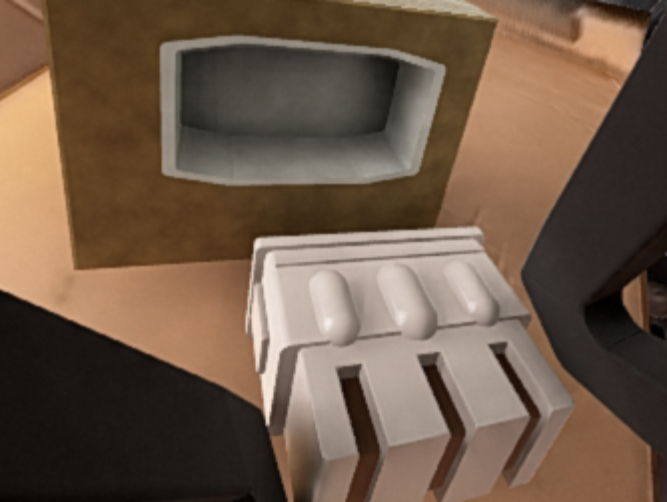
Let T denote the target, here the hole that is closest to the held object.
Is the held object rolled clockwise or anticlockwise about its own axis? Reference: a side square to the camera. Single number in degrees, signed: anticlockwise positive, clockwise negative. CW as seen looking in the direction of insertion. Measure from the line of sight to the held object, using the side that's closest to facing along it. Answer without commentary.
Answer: -26

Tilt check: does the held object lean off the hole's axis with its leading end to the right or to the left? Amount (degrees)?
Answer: Left, 1 degree

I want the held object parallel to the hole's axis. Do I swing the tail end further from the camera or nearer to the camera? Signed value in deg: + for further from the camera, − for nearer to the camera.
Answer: 0

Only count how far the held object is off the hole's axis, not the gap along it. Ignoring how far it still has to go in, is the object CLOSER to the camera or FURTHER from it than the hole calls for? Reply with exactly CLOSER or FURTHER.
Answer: FURTHER
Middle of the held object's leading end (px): (366, 274)
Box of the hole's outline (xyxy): [174, 37, 438, 180]
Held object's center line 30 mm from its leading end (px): (430, 437)
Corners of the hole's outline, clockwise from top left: (175, 37), (438, 59), (407, 178), (174, 180)
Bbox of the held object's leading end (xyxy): [245, 225, 479, 326]
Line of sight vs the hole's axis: 29 degrees
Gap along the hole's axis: 11.6 mm
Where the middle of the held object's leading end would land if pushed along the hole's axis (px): (351, 233)
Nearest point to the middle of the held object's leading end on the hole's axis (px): (322, 152)
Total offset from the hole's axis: 29.3 mm
